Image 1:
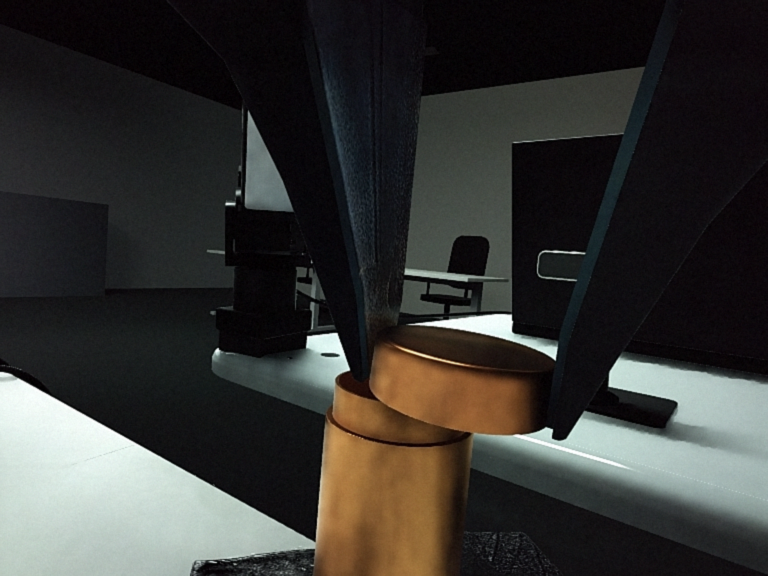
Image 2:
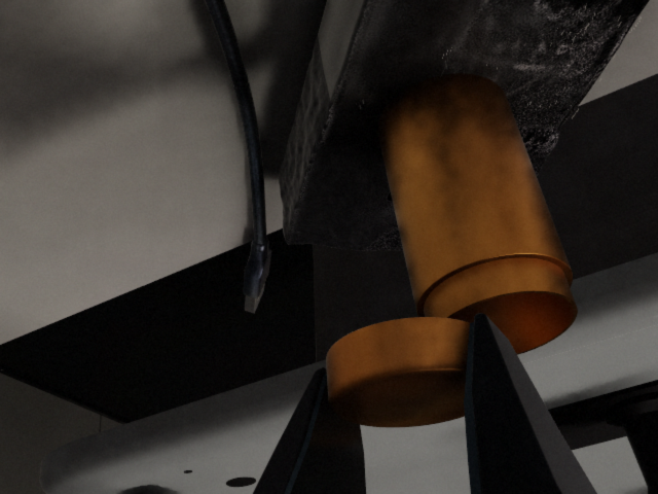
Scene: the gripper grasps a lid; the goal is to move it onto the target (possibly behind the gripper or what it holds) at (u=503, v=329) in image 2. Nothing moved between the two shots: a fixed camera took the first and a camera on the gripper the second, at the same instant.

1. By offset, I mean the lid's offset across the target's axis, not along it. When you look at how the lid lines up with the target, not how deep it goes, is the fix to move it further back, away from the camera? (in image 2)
Yes
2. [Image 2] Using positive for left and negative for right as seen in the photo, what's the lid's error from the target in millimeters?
+19.9 mm
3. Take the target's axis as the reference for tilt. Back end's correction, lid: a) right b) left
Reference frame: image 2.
a
